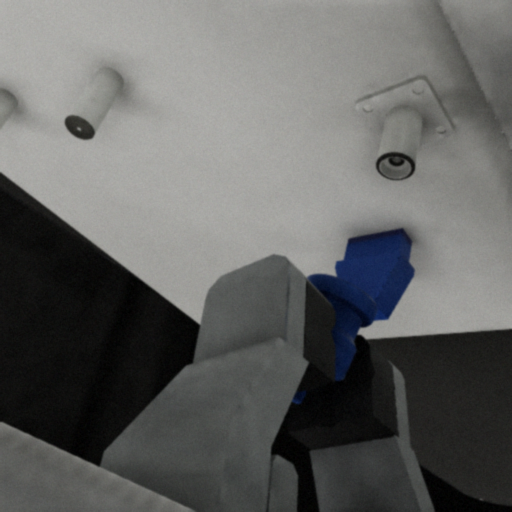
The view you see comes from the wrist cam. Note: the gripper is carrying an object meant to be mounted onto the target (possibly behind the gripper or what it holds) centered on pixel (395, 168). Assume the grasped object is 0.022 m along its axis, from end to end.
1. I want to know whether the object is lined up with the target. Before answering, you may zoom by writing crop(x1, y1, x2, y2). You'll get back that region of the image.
crop(210, 90, 470, 350)
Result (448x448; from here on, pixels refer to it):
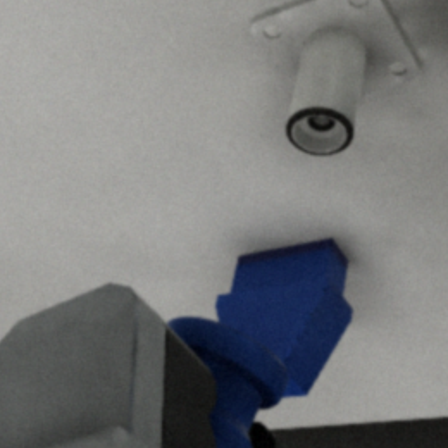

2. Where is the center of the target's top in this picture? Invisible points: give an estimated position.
(318, 134)

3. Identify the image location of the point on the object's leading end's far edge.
(226, 374)

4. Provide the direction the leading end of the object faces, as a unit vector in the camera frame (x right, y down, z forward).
[0.45, -0.83, 0.34]

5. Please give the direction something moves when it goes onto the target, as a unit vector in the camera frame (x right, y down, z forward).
[0.27, -0.81, 0.52]

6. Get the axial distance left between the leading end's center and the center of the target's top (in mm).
32.6 mm

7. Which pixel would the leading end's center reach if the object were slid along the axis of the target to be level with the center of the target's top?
(274, 137)

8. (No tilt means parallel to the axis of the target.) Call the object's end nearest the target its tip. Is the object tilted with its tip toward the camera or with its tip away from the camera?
It's tilted 9.1° with its tip toward the camera.

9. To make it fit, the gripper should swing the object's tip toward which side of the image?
Left

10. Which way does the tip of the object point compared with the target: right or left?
Right

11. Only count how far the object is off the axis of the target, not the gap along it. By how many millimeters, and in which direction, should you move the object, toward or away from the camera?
1.8 mm toward the camera

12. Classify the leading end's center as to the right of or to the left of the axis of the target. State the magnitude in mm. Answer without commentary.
Left, 5.3 mm

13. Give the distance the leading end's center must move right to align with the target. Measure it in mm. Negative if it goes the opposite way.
5.3
